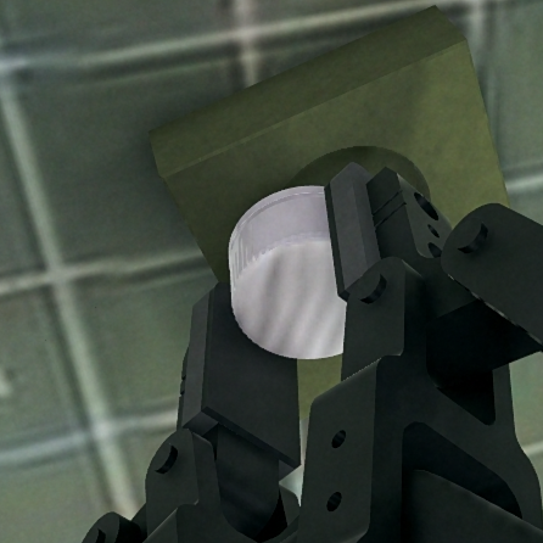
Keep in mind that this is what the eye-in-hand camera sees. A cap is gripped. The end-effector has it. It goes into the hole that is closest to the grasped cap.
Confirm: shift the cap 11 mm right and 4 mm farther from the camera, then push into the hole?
No. Swing the cap's rear end 9° right, pivoting on its leading end. Then make that move, and guide it straight in.
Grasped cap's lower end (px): (307, 250)
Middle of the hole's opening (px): (352, 220)
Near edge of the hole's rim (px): (322, 155)
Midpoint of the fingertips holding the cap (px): (309, 278)
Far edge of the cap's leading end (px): (333, 303)
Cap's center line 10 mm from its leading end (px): (312, 282)
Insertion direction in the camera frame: [-0.29, -0.58, 0.76]
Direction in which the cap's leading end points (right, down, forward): [-0.14, -0.63, 0.77]
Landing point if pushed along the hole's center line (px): (297, 227)
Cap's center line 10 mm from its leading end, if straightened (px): (319, 279)
